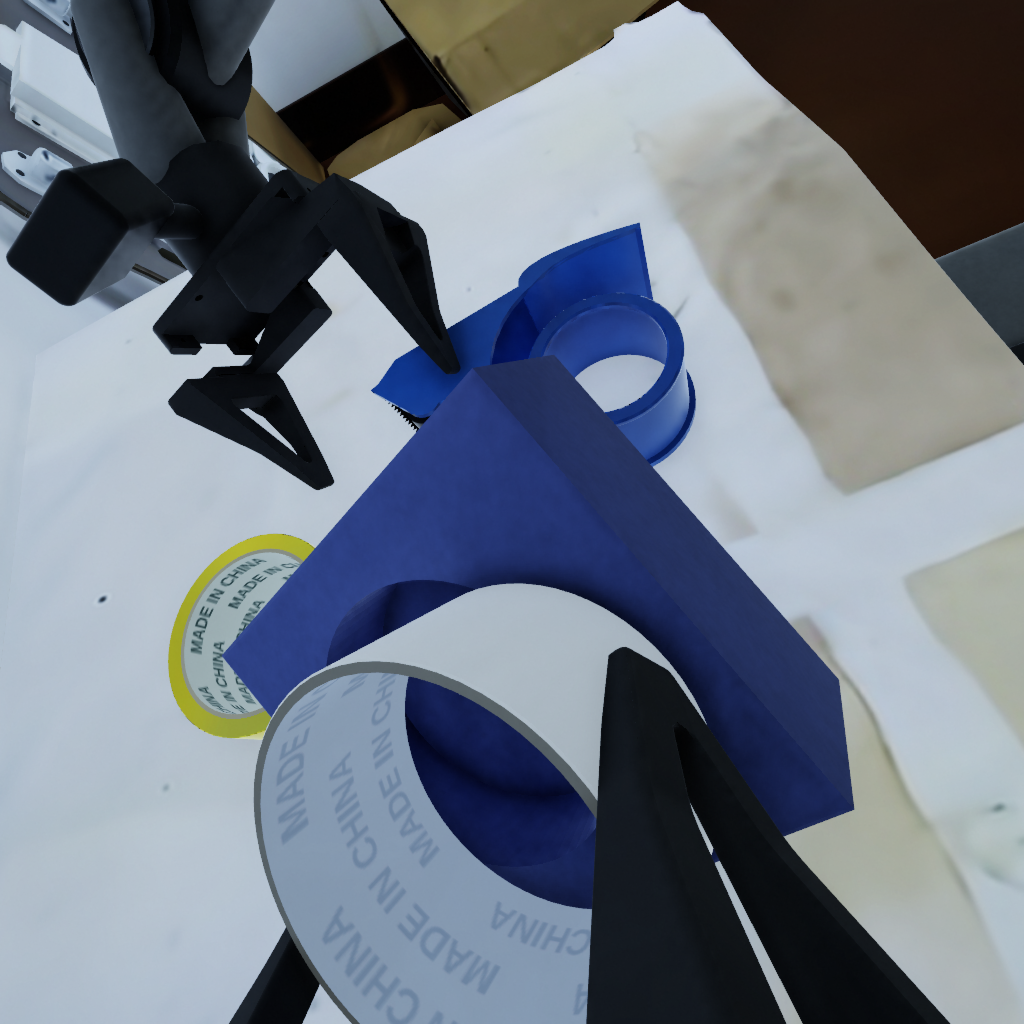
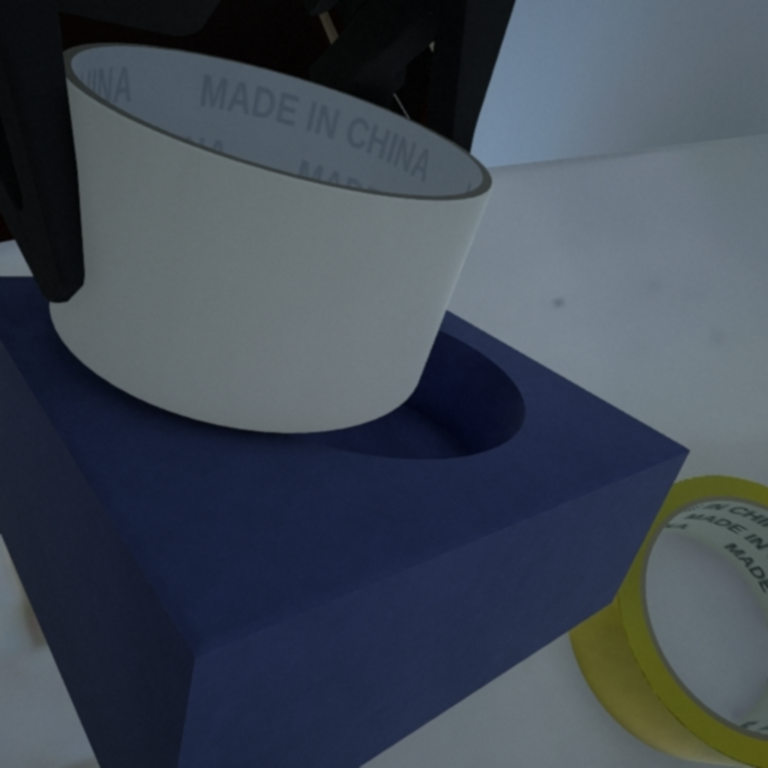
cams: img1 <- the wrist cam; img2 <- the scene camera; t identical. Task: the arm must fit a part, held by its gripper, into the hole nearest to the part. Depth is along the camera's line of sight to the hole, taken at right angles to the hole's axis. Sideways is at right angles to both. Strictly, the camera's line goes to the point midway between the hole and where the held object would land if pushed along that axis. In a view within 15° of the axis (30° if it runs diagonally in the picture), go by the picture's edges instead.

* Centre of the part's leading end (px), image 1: x=538, y=753
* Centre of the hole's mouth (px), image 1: x=455, y=730
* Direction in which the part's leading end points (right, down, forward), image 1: [0.46, -0.16, 0.87]
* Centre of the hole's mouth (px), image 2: x=356, y=360
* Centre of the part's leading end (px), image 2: x=250, y=318
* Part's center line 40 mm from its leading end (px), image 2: x=287, y=141
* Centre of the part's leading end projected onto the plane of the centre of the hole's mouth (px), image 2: x=246, y=341
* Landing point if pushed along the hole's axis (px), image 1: x=547, y=738
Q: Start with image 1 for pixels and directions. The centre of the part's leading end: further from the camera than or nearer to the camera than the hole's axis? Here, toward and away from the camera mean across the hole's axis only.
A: Nearer
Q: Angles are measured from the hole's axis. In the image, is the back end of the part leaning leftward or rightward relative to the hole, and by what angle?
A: Leftward, 6°
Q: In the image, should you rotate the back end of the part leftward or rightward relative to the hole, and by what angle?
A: Rightward, 6°
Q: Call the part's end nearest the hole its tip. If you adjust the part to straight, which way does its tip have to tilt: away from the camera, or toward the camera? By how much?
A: Toward the camera, 4 degrees
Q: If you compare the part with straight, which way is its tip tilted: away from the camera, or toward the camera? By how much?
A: Away from the camera, 4 degrees
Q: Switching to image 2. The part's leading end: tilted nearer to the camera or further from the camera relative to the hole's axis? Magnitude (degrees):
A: Further, 7°
